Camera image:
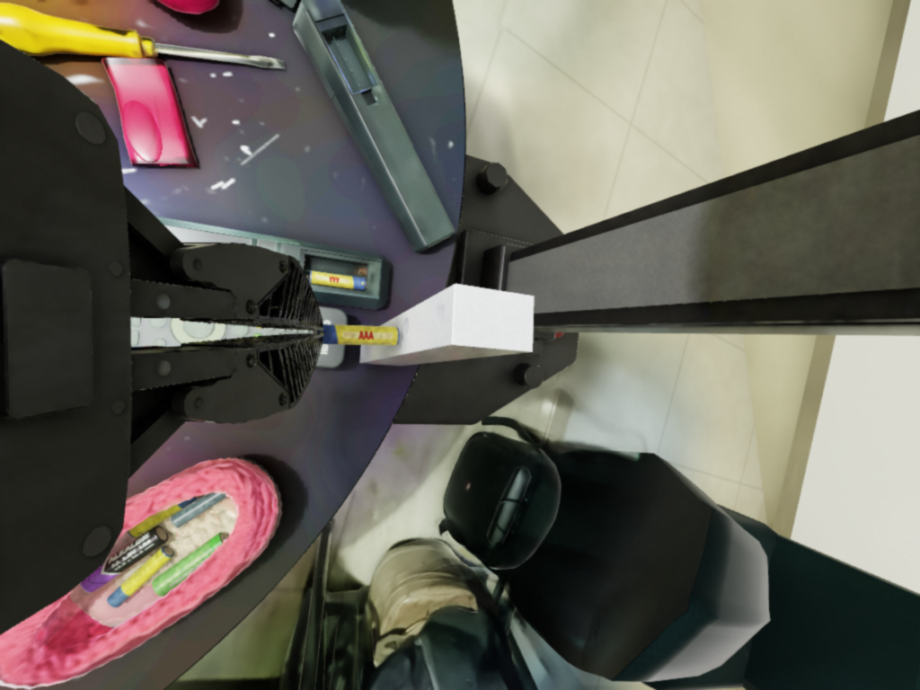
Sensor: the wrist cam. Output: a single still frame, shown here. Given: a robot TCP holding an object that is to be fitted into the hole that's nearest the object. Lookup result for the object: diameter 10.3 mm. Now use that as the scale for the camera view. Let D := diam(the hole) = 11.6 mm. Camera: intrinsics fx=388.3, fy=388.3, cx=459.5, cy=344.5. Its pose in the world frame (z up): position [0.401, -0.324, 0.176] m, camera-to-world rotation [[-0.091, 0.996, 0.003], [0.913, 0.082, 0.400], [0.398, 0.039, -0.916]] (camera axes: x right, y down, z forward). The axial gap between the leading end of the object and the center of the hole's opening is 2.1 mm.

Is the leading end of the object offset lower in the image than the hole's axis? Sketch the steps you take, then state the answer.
Leading end at (397, 336), hole at (405, 327)
Gap along the axis ≈ 2.1 mm
Pushed straight in, it lands at (401, 336)
Its miss has a component of 9.3 px down in the image
Scale that way ≈ 1.8 px/mm
Offset = 9.3 / 1.8 = 5.2 mm
So: yes

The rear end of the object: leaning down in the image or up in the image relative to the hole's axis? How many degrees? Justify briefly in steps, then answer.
Leading end at (397, 336)
30 mm back along its center line: (342, 334)
If it were straight, that would be at (342, 330)
The difference has a component of 3.7 px down in the image
At about 1.88 px/mm, that's 3.7 / 1.88 = 2.0 mm
Its rear end leans asin(2.0 / 30) = 4° that way, so its leading end points up in the image
So: down, 4°

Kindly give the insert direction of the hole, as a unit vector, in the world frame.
[0.00, 1.00, 0.00]

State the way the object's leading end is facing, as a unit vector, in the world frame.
[-0.07, 1.00, 0.02]

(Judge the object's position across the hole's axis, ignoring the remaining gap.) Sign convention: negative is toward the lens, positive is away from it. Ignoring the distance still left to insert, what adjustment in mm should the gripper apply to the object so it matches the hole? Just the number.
-7.1

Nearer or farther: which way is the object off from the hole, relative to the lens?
Farther

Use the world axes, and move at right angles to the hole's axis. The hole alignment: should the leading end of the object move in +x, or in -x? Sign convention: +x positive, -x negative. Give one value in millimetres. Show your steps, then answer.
Move down in the image ≈ -5.2 mm, along [1.00, 0.00, -0.02]
Move away from the camera ≈ -7.1 mm, along [-0.02, 0.00, -1.00]
x: -5.2 × 1.0 + -7.1 × -0.02 = -5.1 mm
So: -5.1
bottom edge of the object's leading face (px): (397, 345)
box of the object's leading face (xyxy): [395, 326, 400, 345]
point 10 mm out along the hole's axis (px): (387, 325)
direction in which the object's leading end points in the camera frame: [0.93, 0.02, 0.38]
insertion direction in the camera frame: [0.91, 0.08, 0.40]
